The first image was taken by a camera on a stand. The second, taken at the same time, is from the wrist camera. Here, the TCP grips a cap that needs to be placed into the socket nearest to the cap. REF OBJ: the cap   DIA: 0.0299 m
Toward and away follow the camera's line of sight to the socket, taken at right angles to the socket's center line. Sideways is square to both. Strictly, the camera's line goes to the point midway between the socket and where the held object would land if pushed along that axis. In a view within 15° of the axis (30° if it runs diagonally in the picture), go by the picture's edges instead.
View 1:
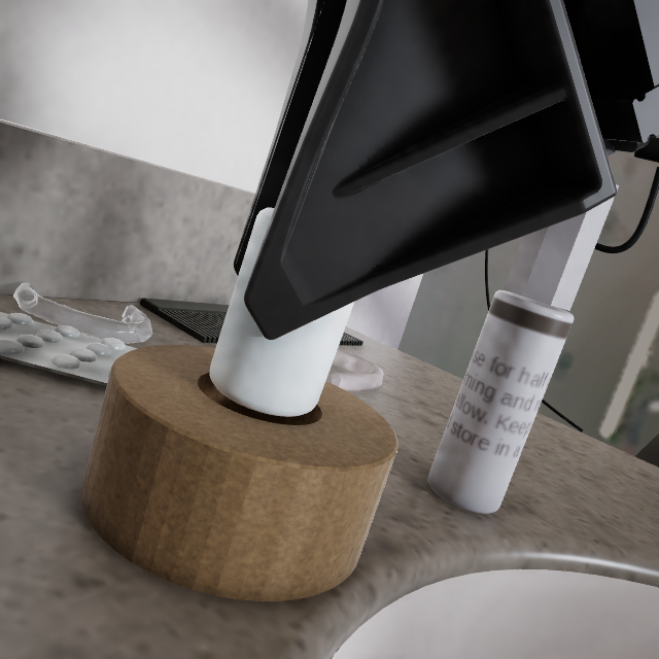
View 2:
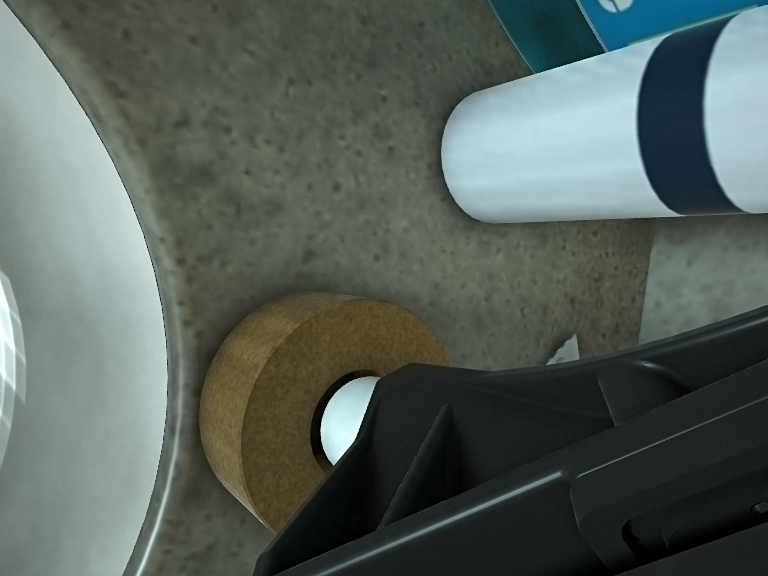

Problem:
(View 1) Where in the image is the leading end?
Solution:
(261, 391)
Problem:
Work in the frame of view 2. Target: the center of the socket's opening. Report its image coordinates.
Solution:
(361, 425)
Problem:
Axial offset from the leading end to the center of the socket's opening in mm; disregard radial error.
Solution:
2 mm
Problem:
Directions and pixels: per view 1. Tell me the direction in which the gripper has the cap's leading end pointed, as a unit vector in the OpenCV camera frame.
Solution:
[-0.33, 0.91, 0.25]
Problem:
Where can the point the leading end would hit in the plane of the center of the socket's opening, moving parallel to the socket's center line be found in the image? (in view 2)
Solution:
(360, 423)
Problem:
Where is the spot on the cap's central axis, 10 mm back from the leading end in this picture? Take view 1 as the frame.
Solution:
(273, 358)
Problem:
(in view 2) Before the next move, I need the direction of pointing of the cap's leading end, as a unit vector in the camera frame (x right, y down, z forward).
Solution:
[-0.51, -0.02, 0.86]
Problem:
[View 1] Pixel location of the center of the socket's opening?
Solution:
(260, 396)
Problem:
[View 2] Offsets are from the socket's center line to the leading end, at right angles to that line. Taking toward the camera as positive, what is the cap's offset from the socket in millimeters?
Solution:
1 mm
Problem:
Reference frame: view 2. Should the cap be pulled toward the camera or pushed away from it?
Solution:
pushed
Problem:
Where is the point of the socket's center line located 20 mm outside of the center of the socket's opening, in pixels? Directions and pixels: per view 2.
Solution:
(399, 443)
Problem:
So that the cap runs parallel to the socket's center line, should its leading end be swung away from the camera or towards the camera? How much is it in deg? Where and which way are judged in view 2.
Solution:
4° towards
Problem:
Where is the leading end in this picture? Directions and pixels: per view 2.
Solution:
(363, 424)
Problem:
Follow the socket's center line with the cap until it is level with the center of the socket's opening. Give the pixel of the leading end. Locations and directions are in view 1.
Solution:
(260, 397)
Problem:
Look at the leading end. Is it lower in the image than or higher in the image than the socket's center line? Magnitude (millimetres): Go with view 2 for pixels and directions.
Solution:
1 mm higher
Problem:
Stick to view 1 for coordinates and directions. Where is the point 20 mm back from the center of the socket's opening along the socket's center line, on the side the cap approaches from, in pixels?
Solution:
(282, 326)
